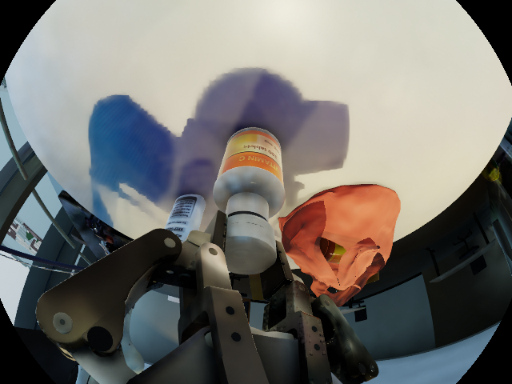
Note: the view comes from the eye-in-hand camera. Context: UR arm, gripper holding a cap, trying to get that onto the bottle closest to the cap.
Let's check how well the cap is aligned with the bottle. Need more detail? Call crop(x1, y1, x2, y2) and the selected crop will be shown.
crop(190, 190, 290, 290)
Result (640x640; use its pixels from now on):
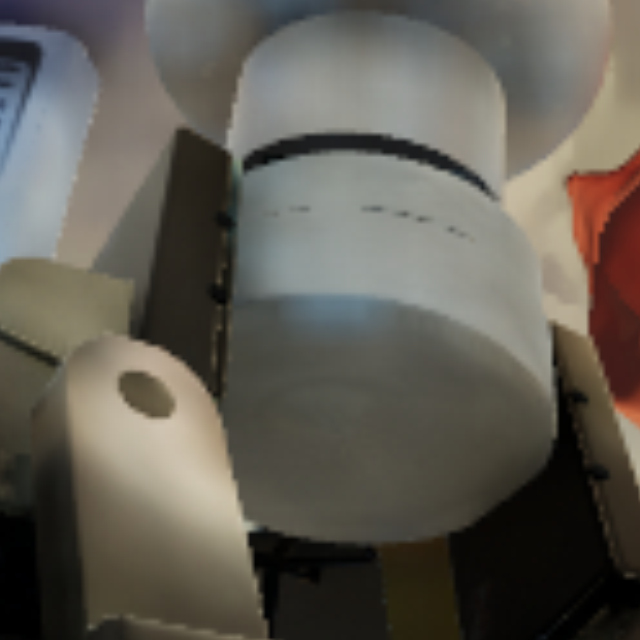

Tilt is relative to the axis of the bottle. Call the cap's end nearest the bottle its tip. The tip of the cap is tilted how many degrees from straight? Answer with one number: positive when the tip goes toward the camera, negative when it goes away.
-12°

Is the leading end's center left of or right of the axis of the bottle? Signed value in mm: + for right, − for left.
0.7

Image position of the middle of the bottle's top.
[358, 221]

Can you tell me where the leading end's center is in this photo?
[358, 292]

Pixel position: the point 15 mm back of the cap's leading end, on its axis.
[347, 404]

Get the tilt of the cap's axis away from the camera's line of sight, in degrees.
47°

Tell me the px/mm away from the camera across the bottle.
5.2

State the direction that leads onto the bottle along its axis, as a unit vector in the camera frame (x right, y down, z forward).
[0.05, -0.71, 0.70]

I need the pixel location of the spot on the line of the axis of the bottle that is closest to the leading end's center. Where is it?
[352, 288]

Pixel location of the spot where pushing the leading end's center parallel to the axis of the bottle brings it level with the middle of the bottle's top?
[364, 225]

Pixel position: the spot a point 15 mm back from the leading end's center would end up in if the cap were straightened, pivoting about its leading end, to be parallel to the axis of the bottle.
[346, 421]
